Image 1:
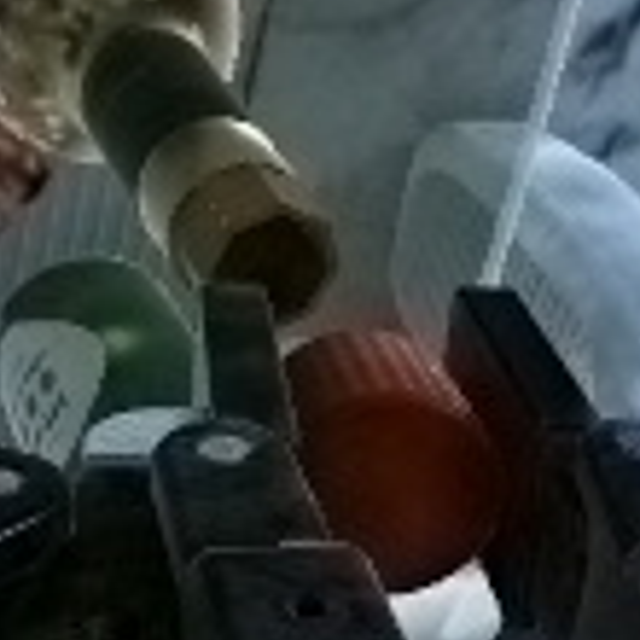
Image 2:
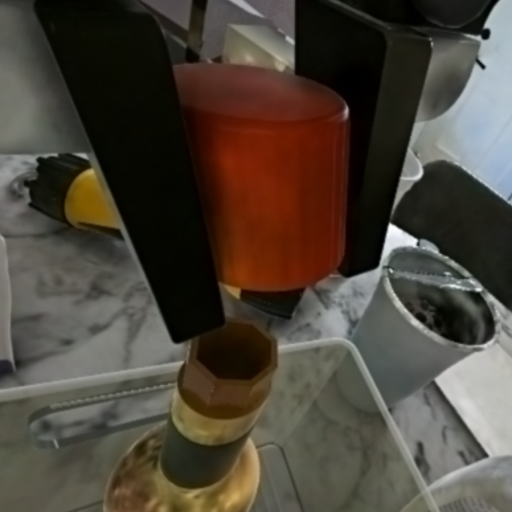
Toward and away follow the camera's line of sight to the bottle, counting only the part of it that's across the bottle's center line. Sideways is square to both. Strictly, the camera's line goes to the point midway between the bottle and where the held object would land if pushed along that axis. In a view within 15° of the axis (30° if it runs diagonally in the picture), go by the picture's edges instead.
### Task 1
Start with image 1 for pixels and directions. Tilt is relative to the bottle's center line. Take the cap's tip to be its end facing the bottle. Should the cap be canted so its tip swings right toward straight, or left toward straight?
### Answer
Left

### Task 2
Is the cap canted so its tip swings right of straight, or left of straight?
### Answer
Right

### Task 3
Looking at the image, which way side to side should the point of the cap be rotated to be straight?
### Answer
Left

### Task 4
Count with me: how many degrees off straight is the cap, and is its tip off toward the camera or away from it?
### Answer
16 degrees, away from the camera.

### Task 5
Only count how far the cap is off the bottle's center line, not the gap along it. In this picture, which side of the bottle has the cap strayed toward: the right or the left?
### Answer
It has strayed toward the left.

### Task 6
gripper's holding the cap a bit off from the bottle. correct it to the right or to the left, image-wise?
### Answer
to the right

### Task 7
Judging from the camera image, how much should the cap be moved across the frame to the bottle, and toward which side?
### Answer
2 mm toward the right
